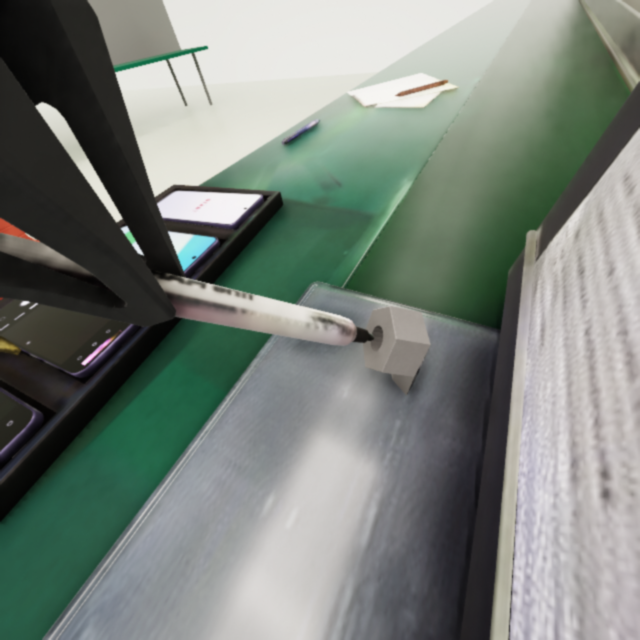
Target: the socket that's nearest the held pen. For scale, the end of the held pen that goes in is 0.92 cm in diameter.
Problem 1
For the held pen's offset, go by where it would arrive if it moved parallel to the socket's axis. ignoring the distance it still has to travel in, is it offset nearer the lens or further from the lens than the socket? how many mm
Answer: further from the lens, 3 mm
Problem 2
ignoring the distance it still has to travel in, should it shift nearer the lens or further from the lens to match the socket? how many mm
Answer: nearer the lens, 3 mm
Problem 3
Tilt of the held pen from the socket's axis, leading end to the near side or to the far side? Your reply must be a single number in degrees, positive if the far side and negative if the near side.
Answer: 13
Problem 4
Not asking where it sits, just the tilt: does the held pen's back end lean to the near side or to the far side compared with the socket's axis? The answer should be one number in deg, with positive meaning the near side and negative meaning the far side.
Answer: 13
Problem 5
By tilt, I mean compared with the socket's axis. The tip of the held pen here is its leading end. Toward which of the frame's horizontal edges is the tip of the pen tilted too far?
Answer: Toward the bottom edge
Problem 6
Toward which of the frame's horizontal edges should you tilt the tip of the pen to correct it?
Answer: Toward the top edge
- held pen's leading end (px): (373, 338)
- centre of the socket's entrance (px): (376, 338)
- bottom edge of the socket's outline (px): (374, 351)
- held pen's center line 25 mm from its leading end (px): (337, 330)
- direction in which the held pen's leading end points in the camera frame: [0.88, 0.20, 0.44]
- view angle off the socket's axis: 64°
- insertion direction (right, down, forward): [0.96, 0.17, 0.22]
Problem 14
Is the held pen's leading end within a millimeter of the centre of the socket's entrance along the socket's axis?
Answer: yes
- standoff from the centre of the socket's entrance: 1 mm
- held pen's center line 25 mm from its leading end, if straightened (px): (333, 331)
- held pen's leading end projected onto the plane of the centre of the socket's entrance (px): (374, 338)
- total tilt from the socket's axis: 14°
